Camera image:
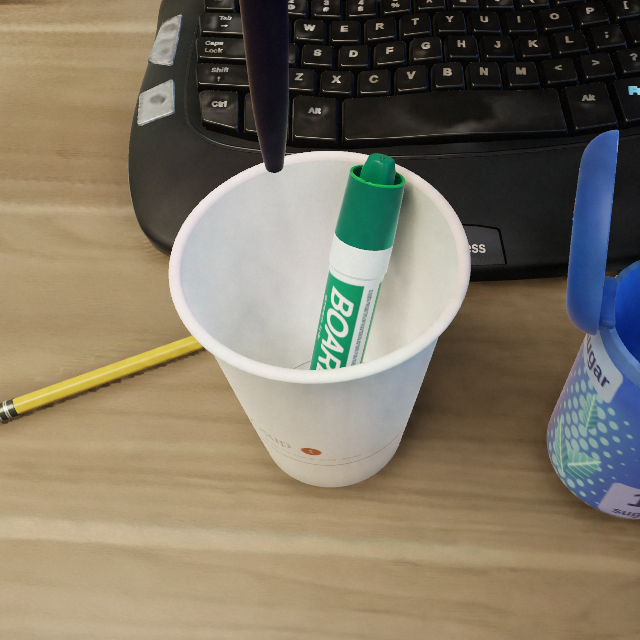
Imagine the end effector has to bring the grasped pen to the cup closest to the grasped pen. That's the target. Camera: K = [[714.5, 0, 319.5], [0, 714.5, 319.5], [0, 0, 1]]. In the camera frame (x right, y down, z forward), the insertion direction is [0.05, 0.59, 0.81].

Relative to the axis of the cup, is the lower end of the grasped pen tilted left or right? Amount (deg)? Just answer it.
3° left

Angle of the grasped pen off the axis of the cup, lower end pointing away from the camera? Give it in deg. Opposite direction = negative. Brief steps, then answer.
If it were straight, the grasped pen would be seen about 49° from end-on
It's seen about 42° from end-on
Its top leans 49 - 42 = 7° towards the camera, so its lower end points away from the camera
Answer: 7

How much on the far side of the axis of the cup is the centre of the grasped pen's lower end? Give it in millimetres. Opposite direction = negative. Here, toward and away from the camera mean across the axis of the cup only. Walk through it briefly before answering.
Lower end at (274, 165), cup at (318, 251)
Gap along the axis ≈ 26.7 mm
Pushed straight in, it lands at (283, 233)
Its miss has a component of 22.0 px away from the camera
Scale that way ≈ 2.47 px/mm
Offset = 22.0 / 2.47 = 8.9 mm
Answer: 8.9

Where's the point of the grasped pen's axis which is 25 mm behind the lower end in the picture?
(269, 95)

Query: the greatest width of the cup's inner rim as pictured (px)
280

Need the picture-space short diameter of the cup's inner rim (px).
210

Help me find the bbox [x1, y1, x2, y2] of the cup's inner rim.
[180, 157, 460, 368]

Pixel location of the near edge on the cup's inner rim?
(334, 369)

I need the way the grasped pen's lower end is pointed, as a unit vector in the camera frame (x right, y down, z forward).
[-0.01, 0.50, 0.87]

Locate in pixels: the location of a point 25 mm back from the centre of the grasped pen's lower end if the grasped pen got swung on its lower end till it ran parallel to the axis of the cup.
(263, 87)

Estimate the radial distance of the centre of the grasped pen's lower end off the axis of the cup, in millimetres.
13.3
